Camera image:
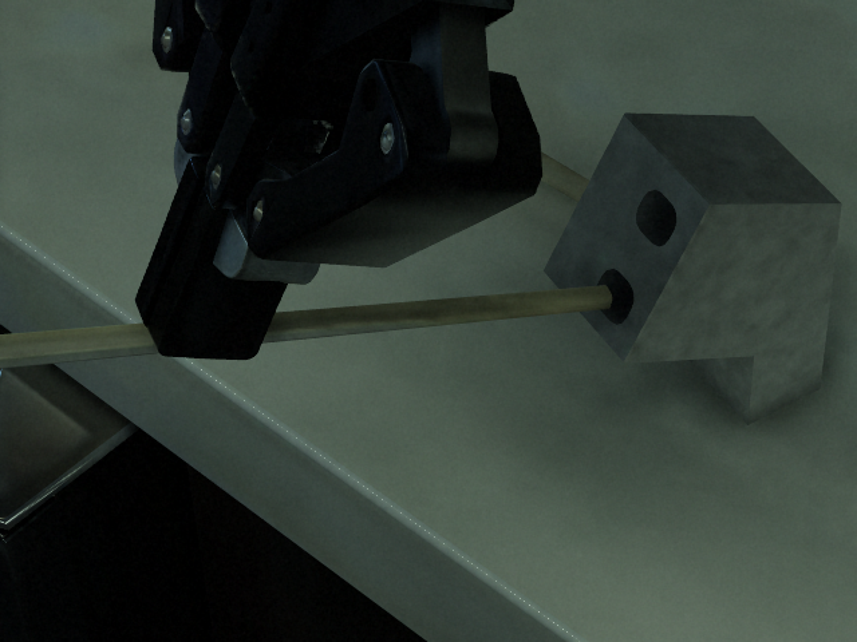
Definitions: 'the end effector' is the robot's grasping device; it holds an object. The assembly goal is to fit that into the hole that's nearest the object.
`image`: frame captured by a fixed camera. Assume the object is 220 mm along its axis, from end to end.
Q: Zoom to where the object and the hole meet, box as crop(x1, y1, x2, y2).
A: crop(490, 210, 670, 390)
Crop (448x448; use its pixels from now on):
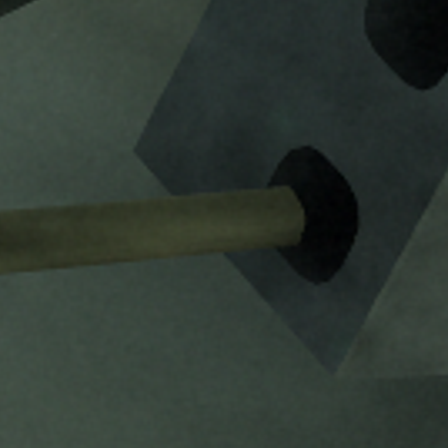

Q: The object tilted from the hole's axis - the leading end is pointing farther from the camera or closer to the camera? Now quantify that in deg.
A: closer, 17°

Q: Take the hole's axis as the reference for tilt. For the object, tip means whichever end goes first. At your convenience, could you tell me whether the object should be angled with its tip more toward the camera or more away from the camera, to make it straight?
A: Away

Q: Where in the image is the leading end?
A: [290, 216]

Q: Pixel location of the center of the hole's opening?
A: [309, 215]

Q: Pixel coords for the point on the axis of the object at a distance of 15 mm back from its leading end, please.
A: [130, 229]

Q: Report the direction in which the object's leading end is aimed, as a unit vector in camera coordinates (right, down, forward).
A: [0.91, -0.08, 0.40]

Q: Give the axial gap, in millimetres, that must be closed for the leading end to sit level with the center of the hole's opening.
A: 2 mm

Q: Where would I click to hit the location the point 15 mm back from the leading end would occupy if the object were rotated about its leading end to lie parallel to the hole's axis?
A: [159, 220]

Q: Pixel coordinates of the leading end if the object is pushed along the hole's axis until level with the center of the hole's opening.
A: [311, 215]
